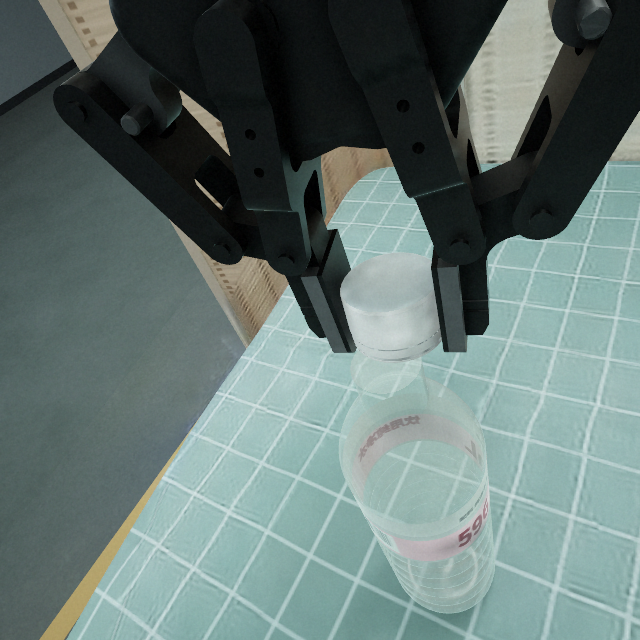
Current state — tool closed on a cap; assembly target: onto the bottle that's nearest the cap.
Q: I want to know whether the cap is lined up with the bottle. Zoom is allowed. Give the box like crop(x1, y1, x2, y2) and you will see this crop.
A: crop(310, 240, 530, 460)
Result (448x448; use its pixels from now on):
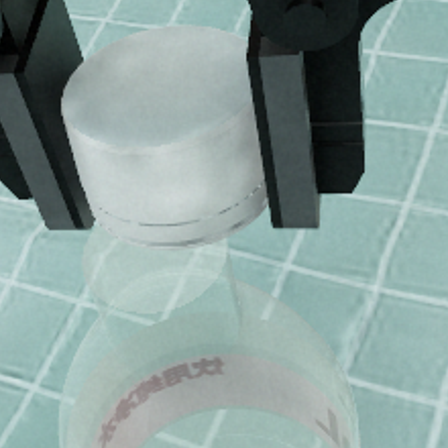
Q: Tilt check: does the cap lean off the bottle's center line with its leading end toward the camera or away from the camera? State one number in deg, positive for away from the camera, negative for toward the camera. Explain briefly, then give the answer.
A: If it were straight, the cap would be seen about 43° from end-on
It's seen about 49° from end-on
Its upper end leans 49 - 43 = 6° away from the camera, so its leading end points toward the camera
So: -6
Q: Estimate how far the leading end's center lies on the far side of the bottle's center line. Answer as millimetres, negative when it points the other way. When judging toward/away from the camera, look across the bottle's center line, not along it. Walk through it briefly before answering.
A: Leading end at [181, 182], bottle at [153, 252]
Gap along the axis ≈ 18.2 mm
Pushed straight on, it lands at [198, 251]
Its miss has a component of 10.1 px toward the camera
Scale that way ≈ 4.43 px/mm
Offset = 10.1 / 4.43 = 2.3 mm
So: -2.3
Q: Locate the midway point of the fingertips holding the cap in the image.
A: [180, 162]
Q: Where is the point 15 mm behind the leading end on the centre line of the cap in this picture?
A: [165, 111]
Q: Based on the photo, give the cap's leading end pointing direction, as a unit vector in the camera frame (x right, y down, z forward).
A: [0.26, 0.75, 0.61]
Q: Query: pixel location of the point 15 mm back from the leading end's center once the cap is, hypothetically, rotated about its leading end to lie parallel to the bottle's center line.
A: [165, 117]
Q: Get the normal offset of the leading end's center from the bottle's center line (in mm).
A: 8.0 mm
